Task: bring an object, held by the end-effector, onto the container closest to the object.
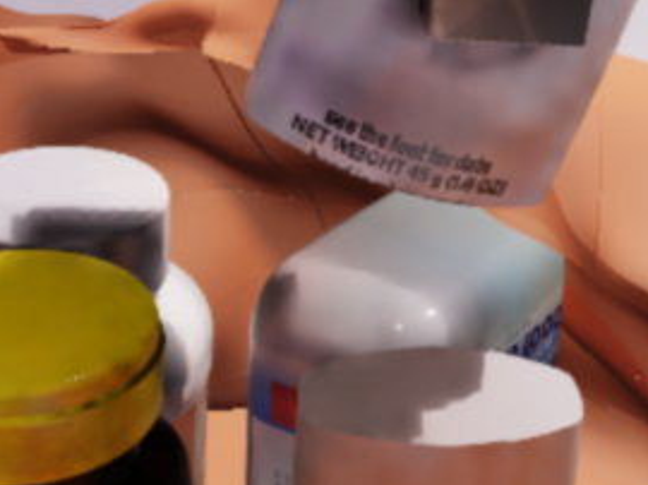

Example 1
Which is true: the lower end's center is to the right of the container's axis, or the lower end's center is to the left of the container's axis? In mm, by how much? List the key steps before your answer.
Lower end at [396, 138], container at [440, 392]
Gap along the axis ≈ 30.6 mm
Pushed straight on, it lands at [384, 320]
Its miss has a component of 61.5 px left
Scale that way ≈ 6.76 px/mm
Offset = 61.5 / 6.76 = 9.1 mm
=> 9.1 mm left

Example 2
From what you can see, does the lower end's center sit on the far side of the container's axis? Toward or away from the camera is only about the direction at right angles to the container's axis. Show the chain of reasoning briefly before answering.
Lower end at [396, 138], container at [440, 392]
Gap along the axis ≈ 30.6 mm
Pushed straight on, it lands at [384, 320]
Its miss has a component of 68.2 px to the far side
Scale that way ≈ 3.67 px/mm
Offset = 68.2 / 3.67 = 18.6 mm
=> Yes

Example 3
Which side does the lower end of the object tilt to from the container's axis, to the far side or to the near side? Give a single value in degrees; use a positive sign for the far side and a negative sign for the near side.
4

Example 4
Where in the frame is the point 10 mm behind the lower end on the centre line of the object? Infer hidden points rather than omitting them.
[421, 81]

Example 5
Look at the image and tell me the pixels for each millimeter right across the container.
7.0

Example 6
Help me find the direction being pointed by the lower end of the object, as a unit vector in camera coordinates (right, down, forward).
[-0.37, 0.84, 0.39]

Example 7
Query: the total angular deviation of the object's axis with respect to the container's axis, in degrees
17
